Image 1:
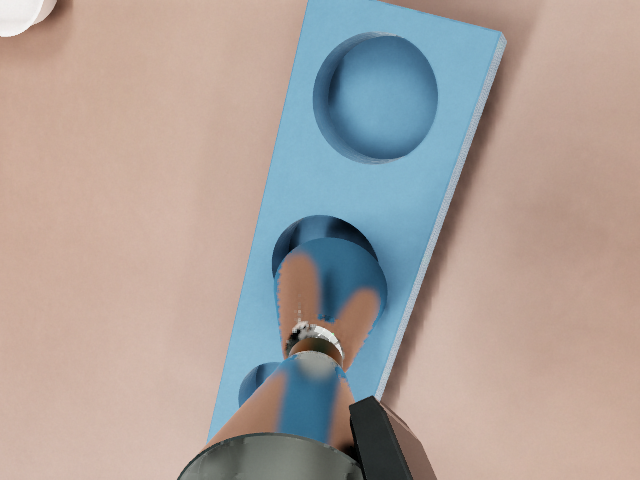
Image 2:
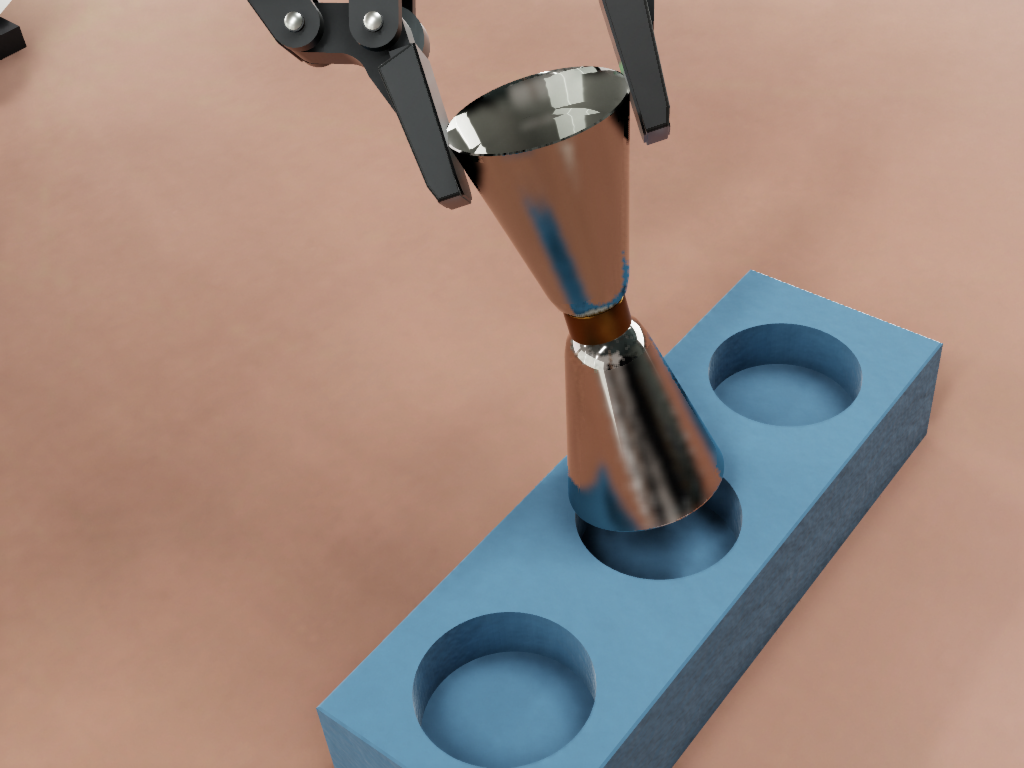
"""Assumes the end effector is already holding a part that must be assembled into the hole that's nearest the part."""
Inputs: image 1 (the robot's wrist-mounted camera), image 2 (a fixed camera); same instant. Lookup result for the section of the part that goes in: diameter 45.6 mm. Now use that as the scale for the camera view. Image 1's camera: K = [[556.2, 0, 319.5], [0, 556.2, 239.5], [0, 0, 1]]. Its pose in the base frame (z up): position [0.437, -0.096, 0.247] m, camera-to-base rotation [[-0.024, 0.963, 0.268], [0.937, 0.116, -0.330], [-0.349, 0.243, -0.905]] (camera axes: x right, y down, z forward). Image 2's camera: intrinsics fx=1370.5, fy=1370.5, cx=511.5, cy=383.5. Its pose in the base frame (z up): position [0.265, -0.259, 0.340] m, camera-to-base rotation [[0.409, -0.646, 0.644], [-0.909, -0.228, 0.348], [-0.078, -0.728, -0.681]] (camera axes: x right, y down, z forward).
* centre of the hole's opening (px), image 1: [324, 271]
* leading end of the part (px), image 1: [330, 291]
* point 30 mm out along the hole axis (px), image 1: [295, 295]
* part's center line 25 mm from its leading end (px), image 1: [324, 320]
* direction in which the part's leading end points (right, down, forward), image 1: [0.10, -0.32, 0.94]
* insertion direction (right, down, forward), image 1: [0.35, -0.24, 0.90]
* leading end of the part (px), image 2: [645, 478]
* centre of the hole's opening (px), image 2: [658, 514]
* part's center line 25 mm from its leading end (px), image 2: [625, 409]
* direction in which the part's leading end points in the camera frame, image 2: [0.28, 0.80, 0.53]
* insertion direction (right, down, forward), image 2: [0.08, 0.73, 0.68]
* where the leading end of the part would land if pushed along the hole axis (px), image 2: [646, 496]
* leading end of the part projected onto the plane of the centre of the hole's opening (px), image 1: [336, 285]
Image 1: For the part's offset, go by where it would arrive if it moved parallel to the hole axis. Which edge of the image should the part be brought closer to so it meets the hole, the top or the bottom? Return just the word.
top
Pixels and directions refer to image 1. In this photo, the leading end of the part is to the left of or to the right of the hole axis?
right
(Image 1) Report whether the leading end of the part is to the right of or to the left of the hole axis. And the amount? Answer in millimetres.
right, 5.4 mm
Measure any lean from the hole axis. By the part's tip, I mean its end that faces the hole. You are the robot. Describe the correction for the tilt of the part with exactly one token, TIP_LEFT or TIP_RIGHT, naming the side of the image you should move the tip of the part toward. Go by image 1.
TIP_RIGHT
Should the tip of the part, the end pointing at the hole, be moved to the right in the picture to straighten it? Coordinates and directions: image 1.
Yes
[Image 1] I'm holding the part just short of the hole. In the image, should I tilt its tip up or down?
Down
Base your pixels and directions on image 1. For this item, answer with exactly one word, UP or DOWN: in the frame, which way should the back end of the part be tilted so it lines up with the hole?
UP
